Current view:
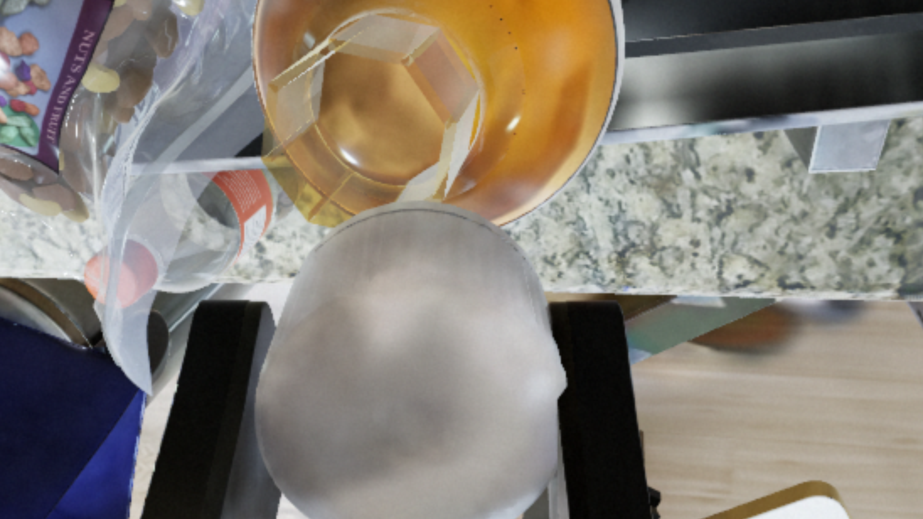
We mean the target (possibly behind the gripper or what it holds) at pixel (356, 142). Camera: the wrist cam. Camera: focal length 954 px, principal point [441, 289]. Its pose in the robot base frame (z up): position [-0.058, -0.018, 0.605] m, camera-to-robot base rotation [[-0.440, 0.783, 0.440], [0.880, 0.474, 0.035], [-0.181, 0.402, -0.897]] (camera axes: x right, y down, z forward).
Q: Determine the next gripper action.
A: Swing the gripped object's rear end 10° to the left and 2° toward the bottom of the picture, pivoting on its leading end. Move the gripped object 10.1 mm to the left and 17.9 mm toward the top of the picture. Then push it straight on.
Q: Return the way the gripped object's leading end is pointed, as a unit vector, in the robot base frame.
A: [0.11, -0.13, -0.99]
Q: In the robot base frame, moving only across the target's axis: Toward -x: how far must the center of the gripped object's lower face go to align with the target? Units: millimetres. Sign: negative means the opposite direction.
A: 11.5
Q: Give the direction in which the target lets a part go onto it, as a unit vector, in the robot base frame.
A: [0.00, 0.00, -1.00]
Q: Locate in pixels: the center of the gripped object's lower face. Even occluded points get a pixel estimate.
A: [416, 324]
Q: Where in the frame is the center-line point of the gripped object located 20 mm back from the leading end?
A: [408, 408]
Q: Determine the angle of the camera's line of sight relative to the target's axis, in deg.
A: 22°
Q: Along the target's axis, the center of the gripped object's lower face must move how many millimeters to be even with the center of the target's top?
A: 12.9 mm
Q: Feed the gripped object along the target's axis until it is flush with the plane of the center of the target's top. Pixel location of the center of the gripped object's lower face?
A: [436, 281]
